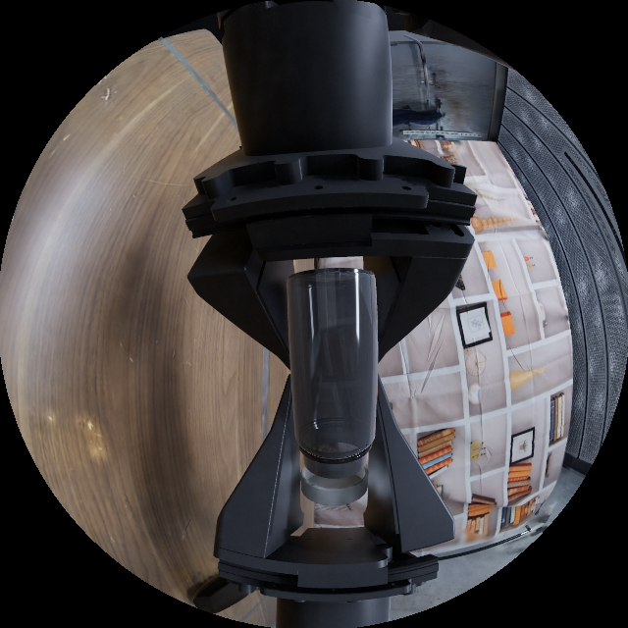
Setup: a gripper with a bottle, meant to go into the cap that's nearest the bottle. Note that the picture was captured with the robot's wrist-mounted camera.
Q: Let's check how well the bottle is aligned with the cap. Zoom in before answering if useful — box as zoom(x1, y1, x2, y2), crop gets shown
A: zoom(160, 180, 520, 540)
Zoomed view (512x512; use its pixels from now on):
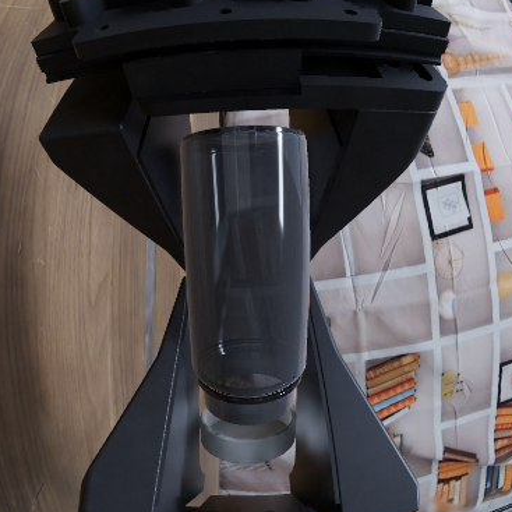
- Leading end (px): [249, 396]
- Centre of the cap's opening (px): [248, 414]
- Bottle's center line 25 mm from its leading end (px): [248, 335]
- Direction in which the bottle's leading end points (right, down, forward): [0.04, 1.00, 0.00]
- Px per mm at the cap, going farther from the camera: 1.3
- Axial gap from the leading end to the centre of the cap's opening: 1.16 cm
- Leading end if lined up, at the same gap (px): [248, 388]
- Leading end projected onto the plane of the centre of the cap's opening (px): [249, 423]

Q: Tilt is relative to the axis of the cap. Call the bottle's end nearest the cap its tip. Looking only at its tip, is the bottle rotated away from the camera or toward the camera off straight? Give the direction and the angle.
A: Away from the camera, 11°

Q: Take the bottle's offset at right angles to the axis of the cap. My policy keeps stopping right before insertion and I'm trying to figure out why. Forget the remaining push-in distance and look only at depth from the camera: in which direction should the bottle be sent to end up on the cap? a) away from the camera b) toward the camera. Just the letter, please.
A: a

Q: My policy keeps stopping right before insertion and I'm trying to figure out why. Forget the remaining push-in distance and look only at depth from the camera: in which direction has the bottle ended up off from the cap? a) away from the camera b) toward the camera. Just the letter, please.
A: b
